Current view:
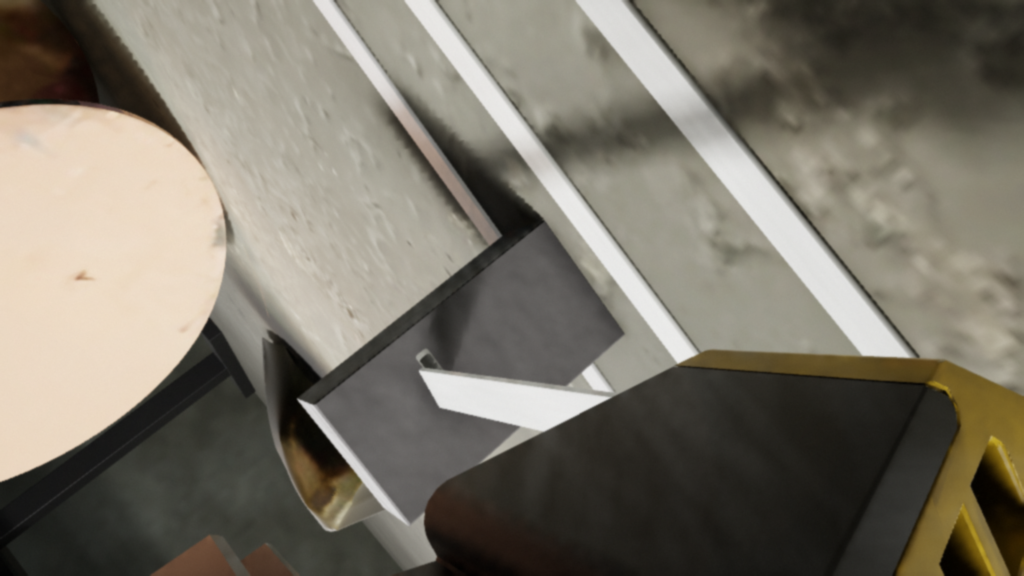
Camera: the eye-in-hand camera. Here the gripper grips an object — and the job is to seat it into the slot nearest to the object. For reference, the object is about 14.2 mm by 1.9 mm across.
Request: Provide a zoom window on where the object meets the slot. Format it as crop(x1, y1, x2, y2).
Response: crop(390, 330, 500, 440)
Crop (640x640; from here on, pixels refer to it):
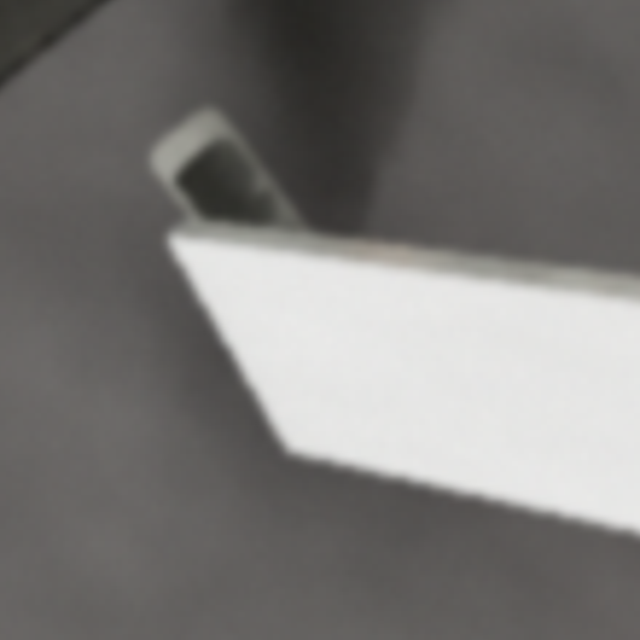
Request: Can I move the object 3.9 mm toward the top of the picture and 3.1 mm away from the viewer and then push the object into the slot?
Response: Not yet. Tilt the object's back end 5° toward the viewer, pivoting on its leading end. Roll it 7° anticlockwise, as seen from its back end. Then make that move, and push it straight in.
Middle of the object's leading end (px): (241, 335)
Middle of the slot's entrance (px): (284, 268)
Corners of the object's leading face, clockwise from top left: (164, 234), (193, 215), (318, 435), (290, 454)
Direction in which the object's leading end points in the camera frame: [-0.44, 0.03, 0.90]
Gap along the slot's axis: 4.2 mm
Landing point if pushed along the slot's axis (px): (220, 332)
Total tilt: 5°
